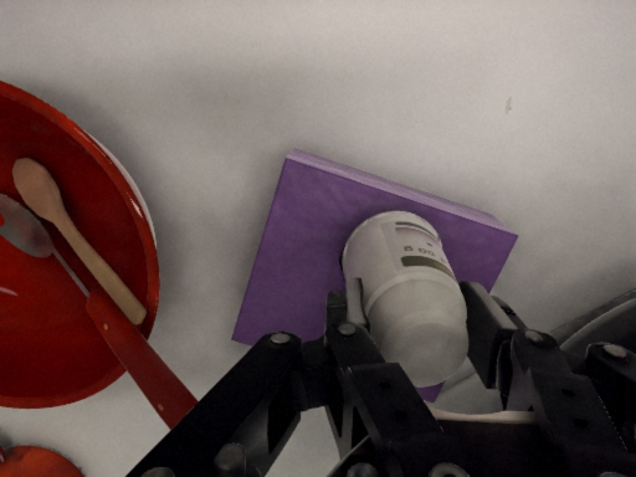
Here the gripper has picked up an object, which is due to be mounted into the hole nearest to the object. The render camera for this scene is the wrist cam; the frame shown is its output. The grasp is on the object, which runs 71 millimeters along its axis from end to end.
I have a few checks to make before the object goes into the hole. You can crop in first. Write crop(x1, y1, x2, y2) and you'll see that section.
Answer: crop(230, 160, 500, 430)
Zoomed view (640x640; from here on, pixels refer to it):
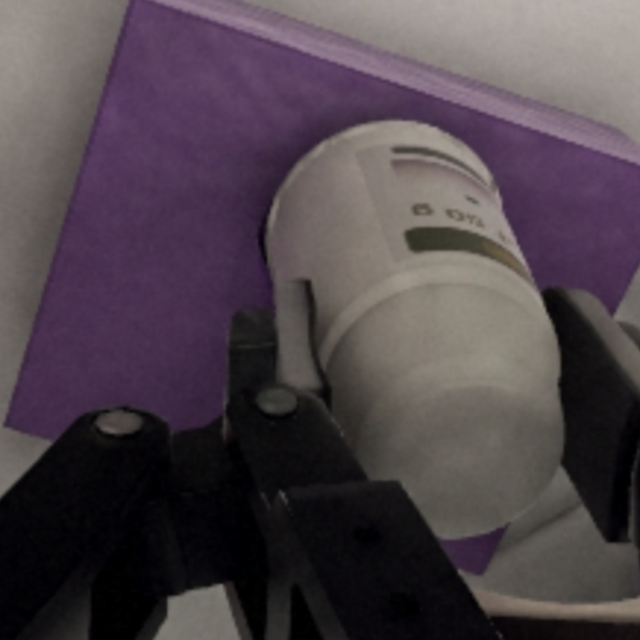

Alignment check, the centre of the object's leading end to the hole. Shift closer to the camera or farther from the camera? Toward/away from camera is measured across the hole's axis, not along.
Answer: Farther

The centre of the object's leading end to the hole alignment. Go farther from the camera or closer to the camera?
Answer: Farther

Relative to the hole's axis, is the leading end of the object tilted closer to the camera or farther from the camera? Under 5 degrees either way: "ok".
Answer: ok

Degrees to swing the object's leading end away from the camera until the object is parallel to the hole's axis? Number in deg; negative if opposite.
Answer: +4
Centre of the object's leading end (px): (382, 233)
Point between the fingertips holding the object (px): (419, 338)
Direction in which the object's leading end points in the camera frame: [0.02, -0.37, 0.93]
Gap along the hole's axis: 4.4 mm
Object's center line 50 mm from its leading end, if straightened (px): (419, 355)
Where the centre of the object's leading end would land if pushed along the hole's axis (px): (380, 225)
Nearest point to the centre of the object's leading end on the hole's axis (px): (374, 267)
